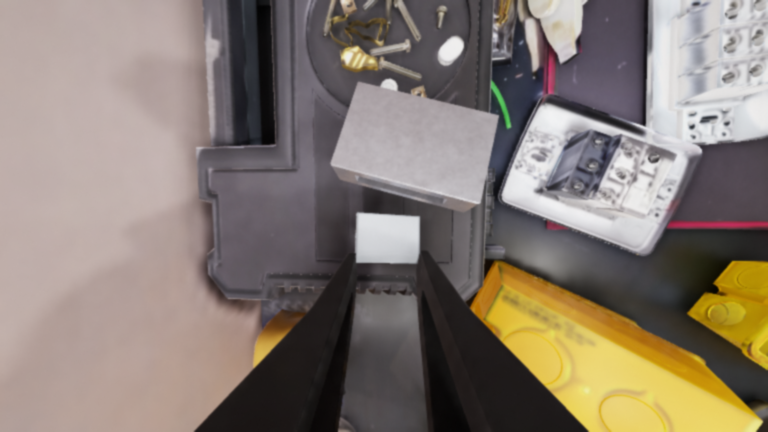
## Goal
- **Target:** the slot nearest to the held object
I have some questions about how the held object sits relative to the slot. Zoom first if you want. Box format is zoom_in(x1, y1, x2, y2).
zoom_in(300, 110, 480, 290)
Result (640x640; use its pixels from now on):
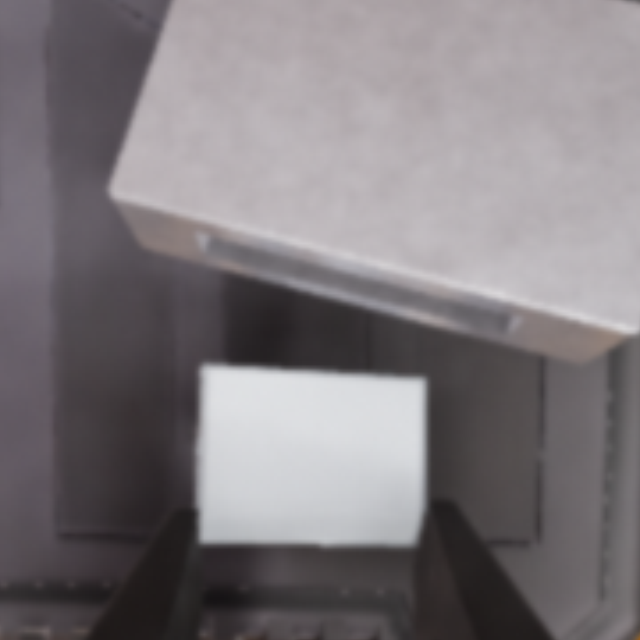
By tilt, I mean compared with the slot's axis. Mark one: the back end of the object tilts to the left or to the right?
right
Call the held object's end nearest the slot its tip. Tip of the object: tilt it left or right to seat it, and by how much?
Right by 14°
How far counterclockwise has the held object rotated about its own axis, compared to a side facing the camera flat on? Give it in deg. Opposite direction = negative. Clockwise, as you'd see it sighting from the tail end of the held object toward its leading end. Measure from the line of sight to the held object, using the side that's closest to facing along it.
-14
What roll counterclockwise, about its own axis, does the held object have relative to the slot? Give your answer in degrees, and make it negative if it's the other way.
-14
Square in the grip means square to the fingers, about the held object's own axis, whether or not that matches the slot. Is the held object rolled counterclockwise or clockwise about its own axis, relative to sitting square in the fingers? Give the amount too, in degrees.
13 degrees clockwise
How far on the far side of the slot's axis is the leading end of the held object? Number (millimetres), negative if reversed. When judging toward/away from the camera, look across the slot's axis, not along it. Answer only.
21
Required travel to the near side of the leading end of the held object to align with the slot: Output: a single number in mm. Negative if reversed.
21
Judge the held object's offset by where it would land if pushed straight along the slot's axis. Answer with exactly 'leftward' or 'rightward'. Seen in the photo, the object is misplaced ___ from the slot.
leftward
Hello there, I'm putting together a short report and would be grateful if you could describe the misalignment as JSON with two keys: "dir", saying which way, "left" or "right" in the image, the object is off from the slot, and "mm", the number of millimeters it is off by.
{"dir": "left", "mm": 2}
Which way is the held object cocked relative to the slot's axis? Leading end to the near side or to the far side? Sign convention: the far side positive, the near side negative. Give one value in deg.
-1
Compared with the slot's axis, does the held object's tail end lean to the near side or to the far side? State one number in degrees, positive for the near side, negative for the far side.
-1
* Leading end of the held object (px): [316, 373]
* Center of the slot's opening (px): [355, 285]
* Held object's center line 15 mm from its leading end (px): [312, 498]
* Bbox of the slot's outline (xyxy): [195, 232, 524, 335]
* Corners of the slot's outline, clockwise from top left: [195, 232], [524, 319], [507, 335], [204, 254]
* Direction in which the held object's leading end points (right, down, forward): [0.03, -0.99, 0.14]
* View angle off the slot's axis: 73 degrees
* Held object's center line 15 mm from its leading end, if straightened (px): [282, 493]
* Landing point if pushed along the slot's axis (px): [328, 328]
